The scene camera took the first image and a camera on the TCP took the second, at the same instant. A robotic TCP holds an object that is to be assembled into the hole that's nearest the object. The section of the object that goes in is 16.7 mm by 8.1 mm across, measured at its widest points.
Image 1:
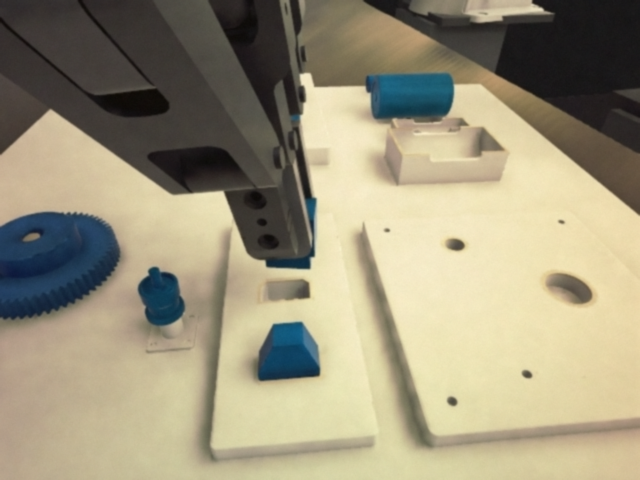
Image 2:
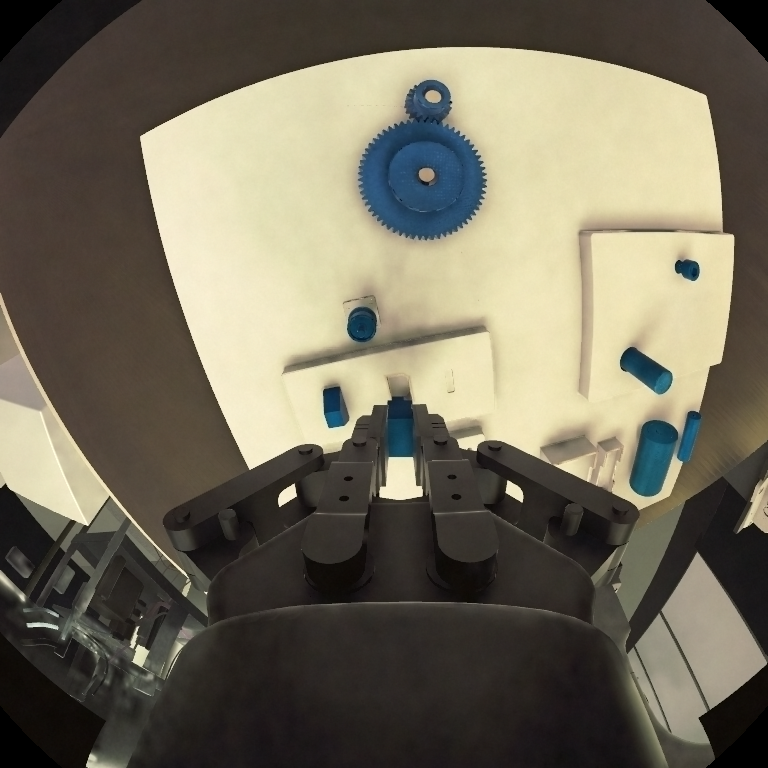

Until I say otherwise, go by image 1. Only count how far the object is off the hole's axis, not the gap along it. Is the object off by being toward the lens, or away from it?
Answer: Toward the lens, 1.9 mm.

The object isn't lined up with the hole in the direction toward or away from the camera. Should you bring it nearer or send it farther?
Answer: Farther

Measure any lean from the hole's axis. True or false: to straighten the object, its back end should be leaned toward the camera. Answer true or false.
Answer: false

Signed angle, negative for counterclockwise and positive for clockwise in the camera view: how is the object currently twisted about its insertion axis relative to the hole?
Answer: 10°

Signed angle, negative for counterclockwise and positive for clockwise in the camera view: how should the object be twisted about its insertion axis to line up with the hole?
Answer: -10°

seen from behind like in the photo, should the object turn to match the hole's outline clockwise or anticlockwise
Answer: anticlockwise

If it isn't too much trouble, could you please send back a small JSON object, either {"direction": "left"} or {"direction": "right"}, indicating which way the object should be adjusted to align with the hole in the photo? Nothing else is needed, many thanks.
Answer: {"direction": "left"}
